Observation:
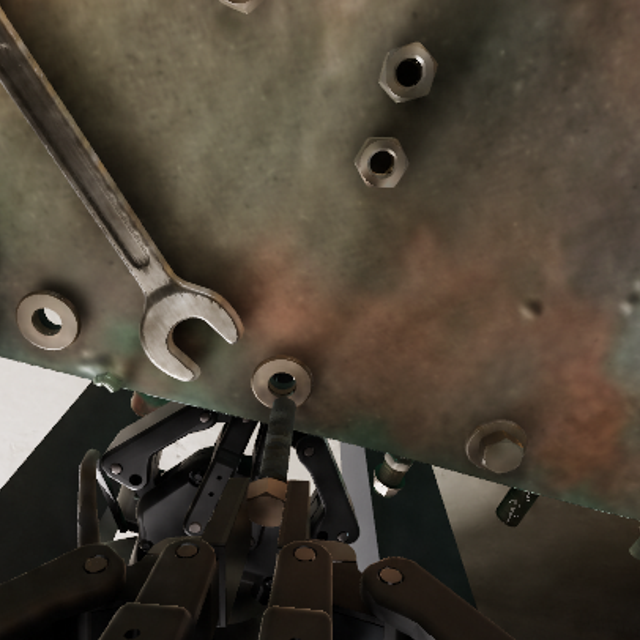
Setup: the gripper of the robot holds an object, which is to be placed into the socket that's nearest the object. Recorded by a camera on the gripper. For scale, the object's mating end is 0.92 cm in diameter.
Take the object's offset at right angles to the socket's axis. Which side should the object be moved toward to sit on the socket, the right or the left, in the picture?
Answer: left
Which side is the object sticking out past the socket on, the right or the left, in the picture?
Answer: right
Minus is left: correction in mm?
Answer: -1.9 mm
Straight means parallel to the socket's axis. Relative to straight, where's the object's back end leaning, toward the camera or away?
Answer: It's leaning away from the camera.
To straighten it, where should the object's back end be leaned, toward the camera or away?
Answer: It should be leaned toward the camera.
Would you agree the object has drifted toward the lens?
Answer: No
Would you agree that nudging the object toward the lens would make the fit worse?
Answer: No
